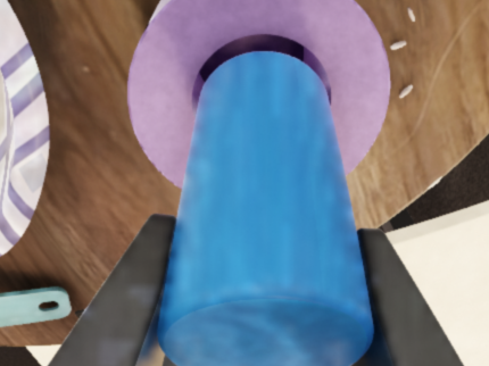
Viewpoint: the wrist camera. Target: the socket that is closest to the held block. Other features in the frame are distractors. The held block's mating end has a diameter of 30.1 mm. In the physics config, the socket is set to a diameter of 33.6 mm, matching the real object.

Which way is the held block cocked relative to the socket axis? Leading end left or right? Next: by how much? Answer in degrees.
right, 7 degrees

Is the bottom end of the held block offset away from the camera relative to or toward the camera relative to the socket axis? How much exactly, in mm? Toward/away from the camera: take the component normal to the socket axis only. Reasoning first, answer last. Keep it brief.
Leading end at (263, 106), socket at (262, 101)
Gap along the axis ≈ 4.1 mm
Pushed straight in, it lands at (261, 99)
Its miss has a component of 2.1 px toward the camera
Scale that way ≈ 3.84 px/mm
Offset = 2.1 / 3.84 = 0.5 mm
Answer: toward, 0.5 mm

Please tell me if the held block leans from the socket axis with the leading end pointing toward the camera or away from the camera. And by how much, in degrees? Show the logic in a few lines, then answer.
Leading end at (263, 106)
50 mm back along its center line: (267, 293)
If it were straight, that would be at (301, 255)
The difference has a component of 33.5 px away from the camera
At about 4.8 px/mm, that's 33.5 / 4.8 = 7.0 mm
Its rear end leans asin(7.0 / 50) = 8° that way, so its leading end points toward the camera
Answer: toward, 8 degrees

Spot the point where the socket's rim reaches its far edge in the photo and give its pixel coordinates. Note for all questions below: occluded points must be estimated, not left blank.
(277, 160)

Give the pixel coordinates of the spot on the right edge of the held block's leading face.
(327, 94)

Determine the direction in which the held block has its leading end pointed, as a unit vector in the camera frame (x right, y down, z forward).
[0.03, -0.57, 0.82]
